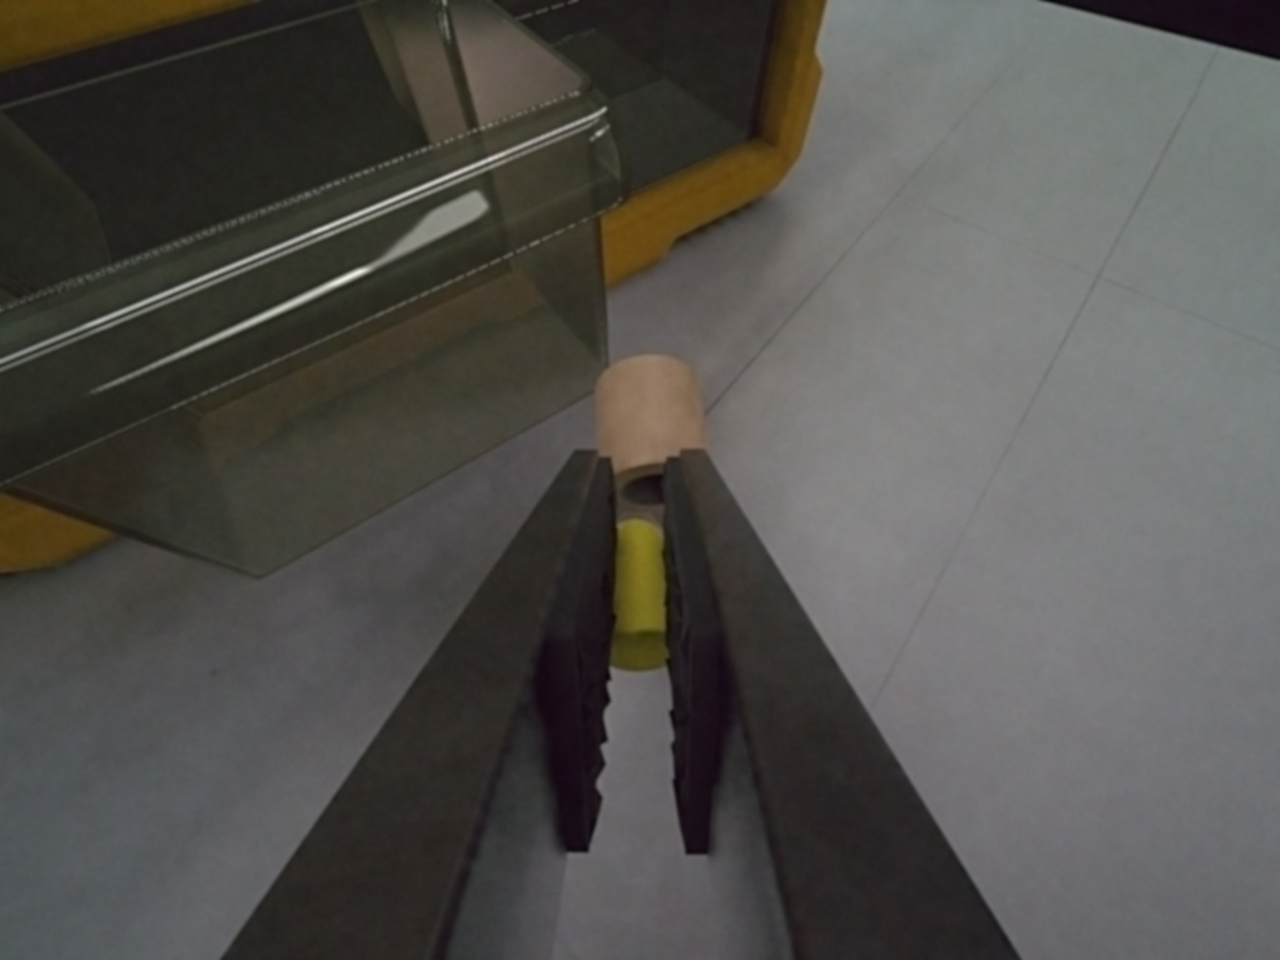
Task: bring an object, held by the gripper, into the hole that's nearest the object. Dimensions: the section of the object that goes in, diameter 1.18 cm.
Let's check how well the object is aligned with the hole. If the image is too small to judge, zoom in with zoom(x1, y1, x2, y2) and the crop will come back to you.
zoom(450, 390, 770, 710)
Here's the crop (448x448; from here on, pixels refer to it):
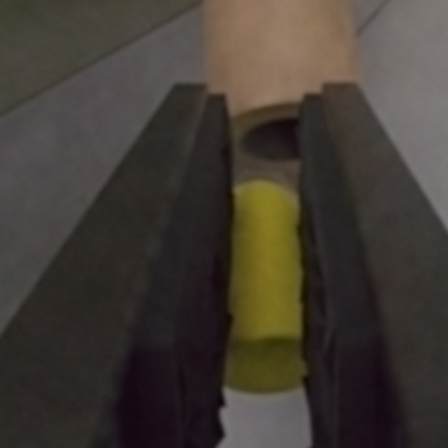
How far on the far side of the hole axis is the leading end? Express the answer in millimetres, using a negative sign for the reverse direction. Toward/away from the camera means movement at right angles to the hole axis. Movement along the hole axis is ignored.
1.0
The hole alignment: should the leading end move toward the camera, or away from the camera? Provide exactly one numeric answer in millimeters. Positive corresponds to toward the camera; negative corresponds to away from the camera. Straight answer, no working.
1.0
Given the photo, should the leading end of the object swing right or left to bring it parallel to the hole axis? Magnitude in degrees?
right, 1°
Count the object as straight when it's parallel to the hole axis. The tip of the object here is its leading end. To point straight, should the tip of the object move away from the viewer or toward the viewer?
toward
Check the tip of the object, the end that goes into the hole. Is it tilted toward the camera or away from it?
Away from it
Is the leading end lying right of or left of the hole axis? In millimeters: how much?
left, 4.8 mm
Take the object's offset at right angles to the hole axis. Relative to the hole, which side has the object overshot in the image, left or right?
Left
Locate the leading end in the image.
(256,192)
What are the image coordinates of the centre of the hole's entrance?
(289,140)
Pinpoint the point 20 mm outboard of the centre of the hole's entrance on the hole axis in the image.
(304,291)
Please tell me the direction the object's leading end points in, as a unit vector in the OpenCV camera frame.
[-0.07, -0.68, 0.73]
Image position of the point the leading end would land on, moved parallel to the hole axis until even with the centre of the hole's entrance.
(253,146)
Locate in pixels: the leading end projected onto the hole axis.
(293,186)
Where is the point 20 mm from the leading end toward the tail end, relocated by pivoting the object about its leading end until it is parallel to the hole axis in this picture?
(267,353)
